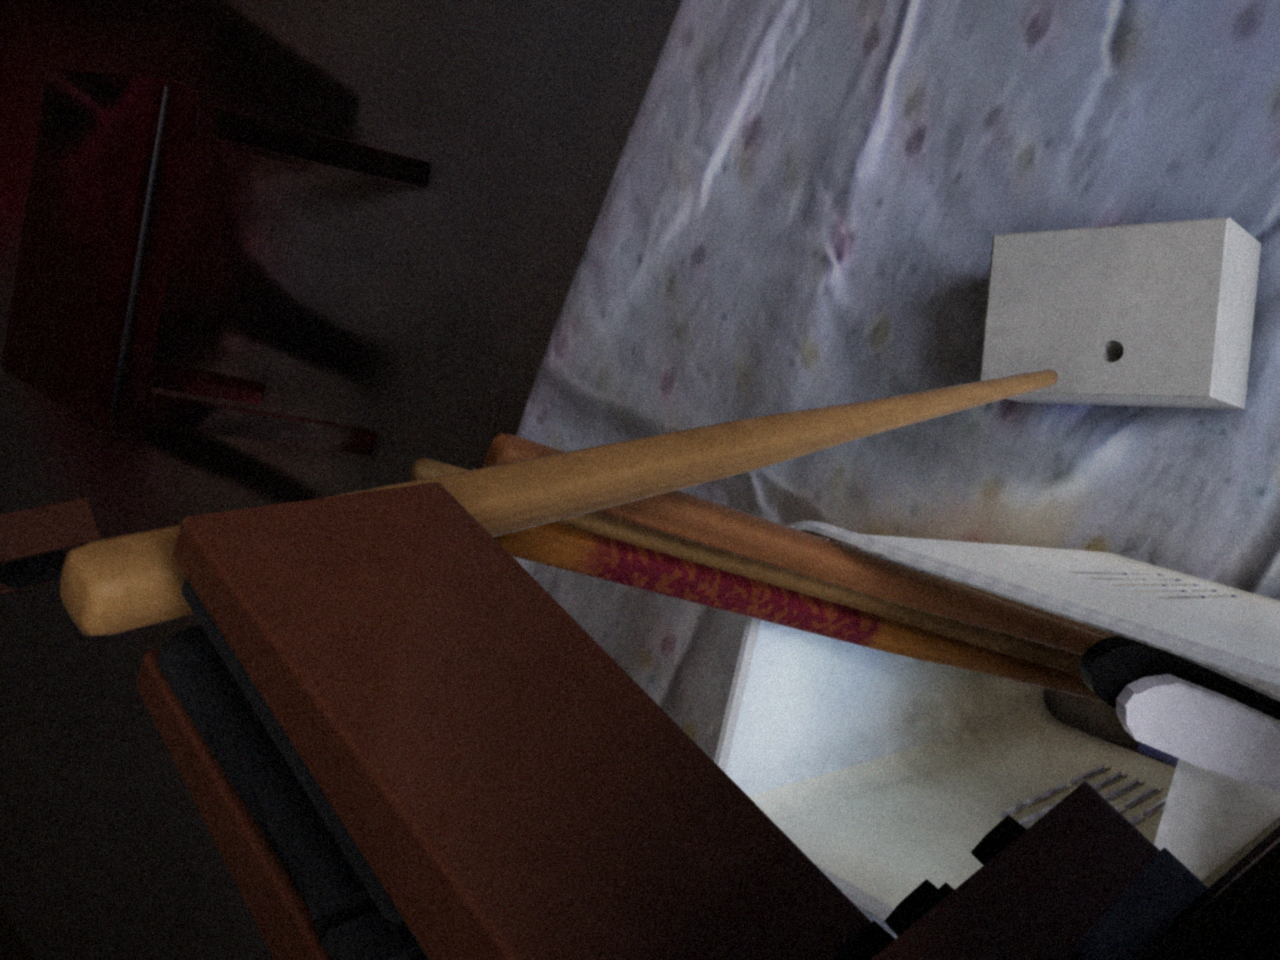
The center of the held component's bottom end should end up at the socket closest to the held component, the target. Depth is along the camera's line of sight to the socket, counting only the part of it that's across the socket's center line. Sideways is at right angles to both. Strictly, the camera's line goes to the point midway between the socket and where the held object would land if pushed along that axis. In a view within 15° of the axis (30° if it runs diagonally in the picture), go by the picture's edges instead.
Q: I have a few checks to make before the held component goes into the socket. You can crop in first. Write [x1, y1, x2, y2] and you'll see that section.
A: [980, 290, 1170, 480]
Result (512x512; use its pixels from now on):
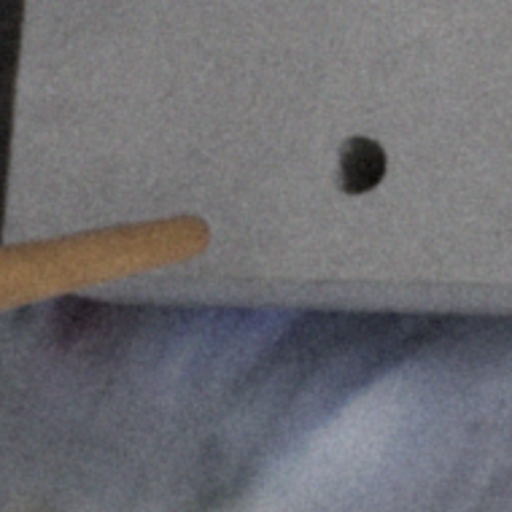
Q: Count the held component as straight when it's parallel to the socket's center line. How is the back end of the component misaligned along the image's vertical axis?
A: Tilted down
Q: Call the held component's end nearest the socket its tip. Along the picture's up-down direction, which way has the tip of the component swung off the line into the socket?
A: Upward
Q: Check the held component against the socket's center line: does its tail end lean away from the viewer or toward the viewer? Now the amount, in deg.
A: Toward, 7°
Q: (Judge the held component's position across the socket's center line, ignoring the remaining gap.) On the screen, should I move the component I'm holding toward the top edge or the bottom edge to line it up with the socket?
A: top
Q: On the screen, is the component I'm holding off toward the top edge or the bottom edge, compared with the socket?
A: bottom
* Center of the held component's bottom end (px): x=192, y=235
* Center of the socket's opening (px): x=356, y=165
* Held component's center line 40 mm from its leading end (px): x=34, y=270
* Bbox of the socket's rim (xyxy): [326, 136, 386, 194]
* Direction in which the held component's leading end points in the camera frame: [0.62, -0.15, 0.77]
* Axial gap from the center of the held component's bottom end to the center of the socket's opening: 33.5 mm
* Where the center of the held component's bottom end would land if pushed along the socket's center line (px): x=317, y=273
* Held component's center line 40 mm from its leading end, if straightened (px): x=9, y=180
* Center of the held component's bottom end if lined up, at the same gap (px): x=233, y=117
